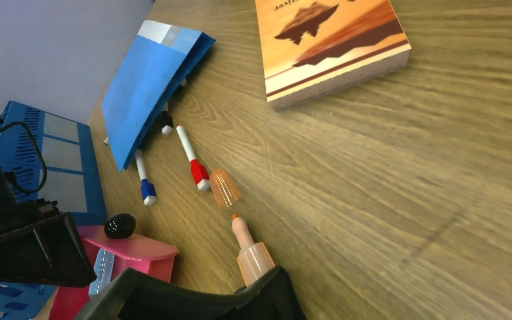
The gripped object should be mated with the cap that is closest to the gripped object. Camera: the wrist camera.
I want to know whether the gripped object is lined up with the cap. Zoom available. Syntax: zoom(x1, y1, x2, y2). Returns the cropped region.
zoom(180, 170, 280, 270)
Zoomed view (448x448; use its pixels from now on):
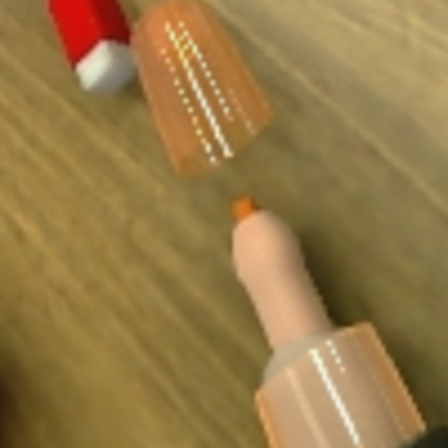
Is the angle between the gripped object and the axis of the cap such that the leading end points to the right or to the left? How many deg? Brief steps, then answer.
Leading end at (241, 198)
30 mm back along its center line: (304, 341)
If it were straight, that would be at (308, 339)
The difference has a component of 4.6 px to the left
At about 5.62 px/mm, that's 4.6 / 5.62 = 0.8 mm
Its rear end leans asin(0.8 / 30) = 2° that way, so its leading end points to the right
Answer: 2 deg right
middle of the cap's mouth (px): (224, 143)
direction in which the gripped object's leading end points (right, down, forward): [-0.45, -0.71, 0.54]
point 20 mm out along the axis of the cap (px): (264, 226)
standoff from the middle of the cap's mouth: 13.4 mm
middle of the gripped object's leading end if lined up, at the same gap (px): (250, 197)
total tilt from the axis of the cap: 3 deg
